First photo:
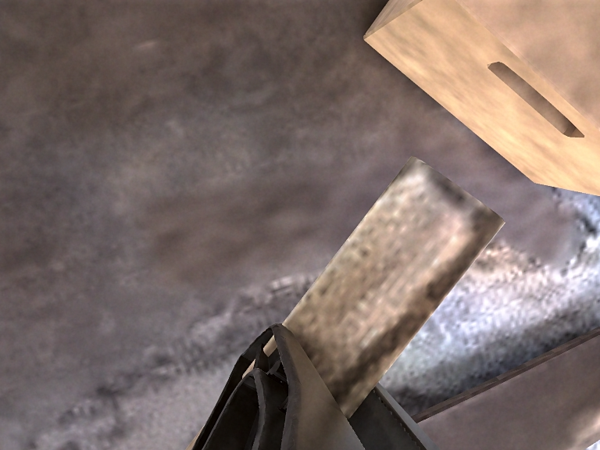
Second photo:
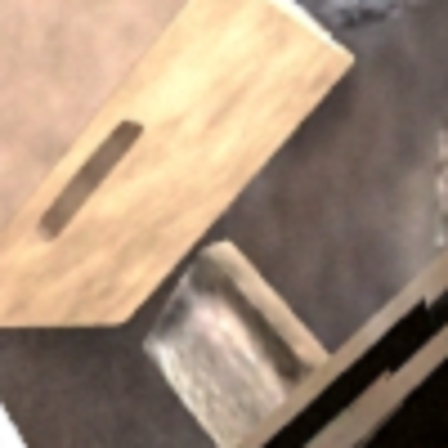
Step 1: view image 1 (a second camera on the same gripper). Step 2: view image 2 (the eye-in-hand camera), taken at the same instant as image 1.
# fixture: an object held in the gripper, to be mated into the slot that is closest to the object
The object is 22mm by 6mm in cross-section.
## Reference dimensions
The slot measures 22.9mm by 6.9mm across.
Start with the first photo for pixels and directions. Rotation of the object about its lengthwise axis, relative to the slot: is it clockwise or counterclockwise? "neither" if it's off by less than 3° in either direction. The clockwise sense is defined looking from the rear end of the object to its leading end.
Counterclockwise
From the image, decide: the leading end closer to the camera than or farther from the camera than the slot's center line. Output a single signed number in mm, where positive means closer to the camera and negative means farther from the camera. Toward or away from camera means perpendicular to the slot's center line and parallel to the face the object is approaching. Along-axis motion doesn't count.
-1.9
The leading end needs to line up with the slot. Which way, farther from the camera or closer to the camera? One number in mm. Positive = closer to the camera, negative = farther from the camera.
1.9
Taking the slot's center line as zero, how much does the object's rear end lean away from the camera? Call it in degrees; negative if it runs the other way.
-1
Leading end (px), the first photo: (457, 188)
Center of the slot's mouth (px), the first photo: (536, 101)
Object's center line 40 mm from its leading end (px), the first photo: (334, 345)
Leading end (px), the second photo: (182, 296)
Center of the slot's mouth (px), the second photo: (84, 183)
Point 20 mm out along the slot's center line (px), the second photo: (171, 284)
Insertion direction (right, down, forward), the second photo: [-0.64, -0.70, 0.31]
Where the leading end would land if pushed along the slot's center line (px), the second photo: (90, 190)
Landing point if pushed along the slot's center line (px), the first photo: (525, 98)
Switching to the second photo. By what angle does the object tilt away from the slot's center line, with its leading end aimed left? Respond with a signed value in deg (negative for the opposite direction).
-1
